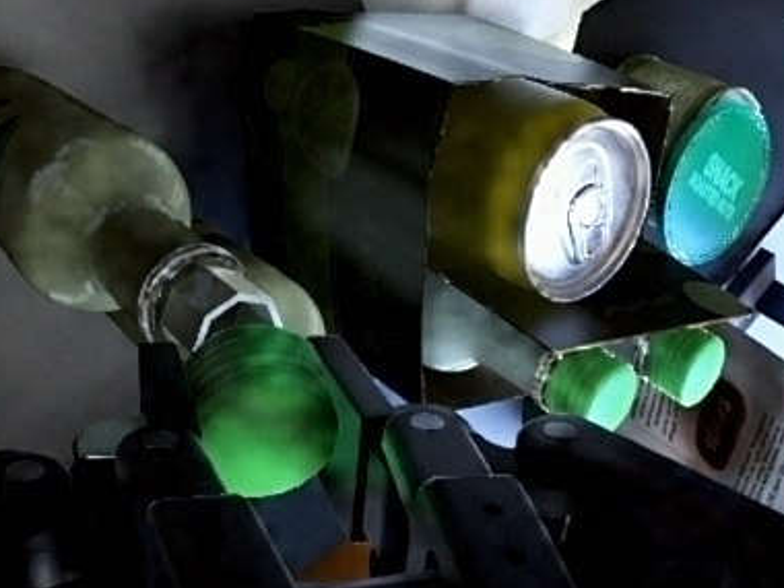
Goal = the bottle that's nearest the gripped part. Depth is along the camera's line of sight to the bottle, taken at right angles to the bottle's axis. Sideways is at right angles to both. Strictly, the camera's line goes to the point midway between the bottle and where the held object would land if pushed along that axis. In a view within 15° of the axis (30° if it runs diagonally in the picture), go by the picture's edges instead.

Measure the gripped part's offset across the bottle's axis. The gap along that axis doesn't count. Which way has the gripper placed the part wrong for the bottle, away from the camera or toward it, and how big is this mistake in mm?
Toward the camera, 9.4 mm.
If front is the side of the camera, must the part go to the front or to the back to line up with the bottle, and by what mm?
To the back, 9.4 mm.
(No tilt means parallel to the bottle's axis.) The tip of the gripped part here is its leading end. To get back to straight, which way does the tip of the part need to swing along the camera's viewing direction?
Toward the camera
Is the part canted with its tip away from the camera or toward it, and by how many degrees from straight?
Tip away from the camera, 8°
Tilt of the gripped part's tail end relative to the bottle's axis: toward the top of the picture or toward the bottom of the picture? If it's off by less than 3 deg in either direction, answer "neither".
down
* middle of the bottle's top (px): (239, 340)
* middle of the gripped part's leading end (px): (247, 378)
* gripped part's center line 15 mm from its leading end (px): (262, 438)
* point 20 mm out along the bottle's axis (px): (295, 390)
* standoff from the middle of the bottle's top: 18.5 mm
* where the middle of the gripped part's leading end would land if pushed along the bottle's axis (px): (197, 331)
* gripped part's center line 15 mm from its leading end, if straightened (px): (294, 422)
